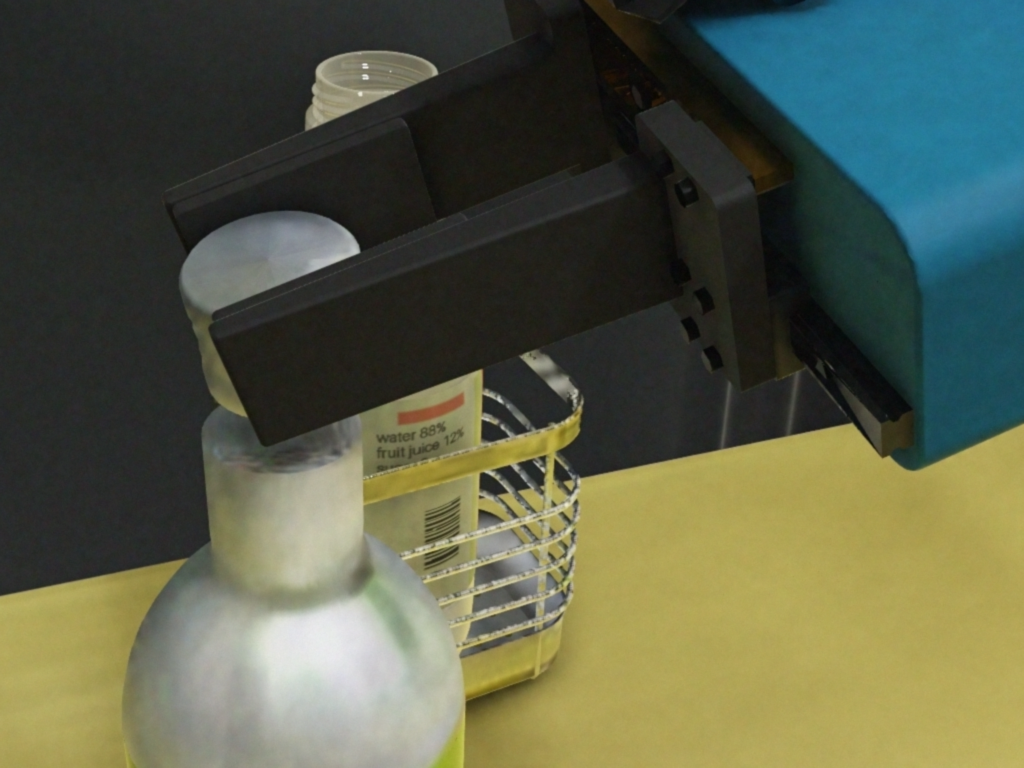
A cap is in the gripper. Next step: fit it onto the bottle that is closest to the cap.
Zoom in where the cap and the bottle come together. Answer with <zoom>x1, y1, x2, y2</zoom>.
<zoom>110, 140, 520, 550</zoom>
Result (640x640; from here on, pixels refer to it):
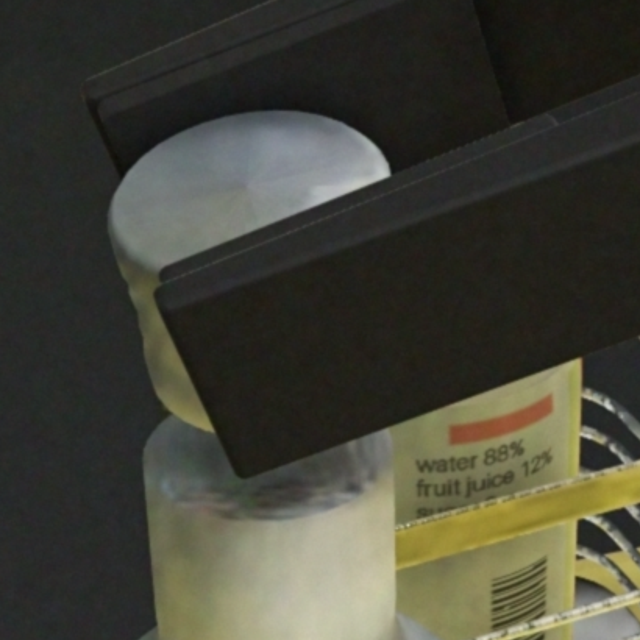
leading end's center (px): (286, 354)
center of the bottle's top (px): (268, 451)
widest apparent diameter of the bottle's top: 249 px
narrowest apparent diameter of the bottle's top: 137 px
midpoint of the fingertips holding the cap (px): (164, 273)
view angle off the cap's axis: 51°

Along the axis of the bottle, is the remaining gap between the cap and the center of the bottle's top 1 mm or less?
no
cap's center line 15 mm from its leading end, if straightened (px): (281, 231)
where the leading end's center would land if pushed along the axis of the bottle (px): (290, 439)

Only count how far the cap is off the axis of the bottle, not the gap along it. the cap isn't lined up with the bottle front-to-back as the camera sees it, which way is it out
back, away from the camera

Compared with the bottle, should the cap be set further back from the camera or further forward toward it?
Further forward

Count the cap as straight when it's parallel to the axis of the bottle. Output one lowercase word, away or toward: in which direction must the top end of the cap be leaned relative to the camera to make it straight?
away

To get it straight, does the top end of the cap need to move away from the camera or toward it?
Away

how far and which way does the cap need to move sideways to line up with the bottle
2.4 mm left

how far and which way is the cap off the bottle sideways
2.4 mm right

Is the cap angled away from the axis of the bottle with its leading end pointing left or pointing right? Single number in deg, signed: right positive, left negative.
+8

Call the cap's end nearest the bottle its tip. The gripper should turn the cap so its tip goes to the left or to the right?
So the tip goes to the left.
